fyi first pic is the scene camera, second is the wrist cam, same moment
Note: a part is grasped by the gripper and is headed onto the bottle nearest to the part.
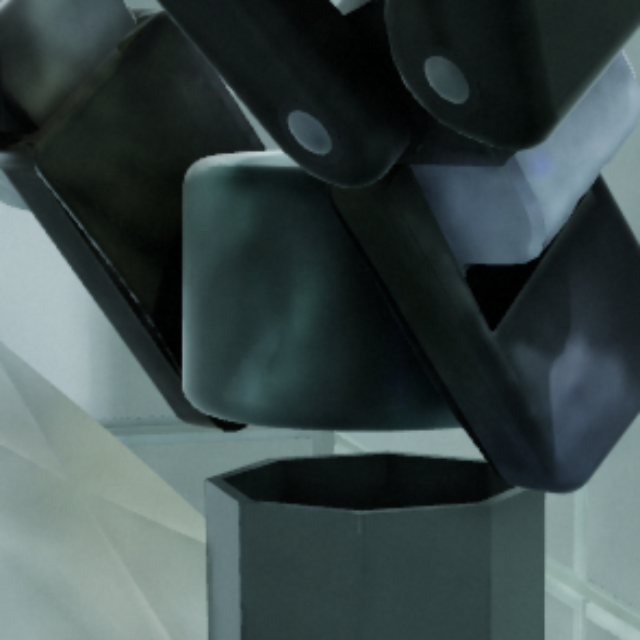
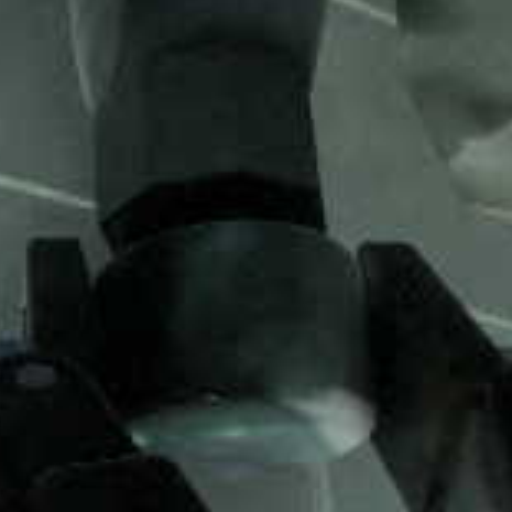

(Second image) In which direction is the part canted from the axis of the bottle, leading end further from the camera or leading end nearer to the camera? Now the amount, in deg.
1° nearer

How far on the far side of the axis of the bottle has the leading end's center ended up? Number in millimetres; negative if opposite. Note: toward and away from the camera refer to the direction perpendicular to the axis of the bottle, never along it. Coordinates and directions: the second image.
2

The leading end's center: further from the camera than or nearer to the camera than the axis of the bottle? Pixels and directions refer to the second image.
Further

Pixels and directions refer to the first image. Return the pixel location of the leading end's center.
(379, 407)

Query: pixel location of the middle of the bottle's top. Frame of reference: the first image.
(373, 479)

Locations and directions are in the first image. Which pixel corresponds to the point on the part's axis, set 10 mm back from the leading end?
(380, 300)

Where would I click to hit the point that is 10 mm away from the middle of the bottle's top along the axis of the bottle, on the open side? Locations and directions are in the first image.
(372, 373)

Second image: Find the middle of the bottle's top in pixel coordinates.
(214, 230)

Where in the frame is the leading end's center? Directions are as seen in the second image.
(220, 278)

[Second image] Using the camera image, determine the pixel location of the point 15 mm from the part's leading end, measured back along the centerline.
(229, 381)

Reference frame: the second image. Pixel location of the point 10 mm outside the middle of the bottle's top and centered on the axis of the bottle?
(219, 296)

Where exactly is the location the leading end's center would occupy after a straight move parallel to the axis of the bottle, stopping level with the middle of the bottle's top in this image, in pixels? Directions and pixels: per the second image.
(216, 235)

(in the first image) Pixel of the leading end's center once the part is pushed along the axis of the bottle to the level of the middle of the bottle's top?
(380, 476)
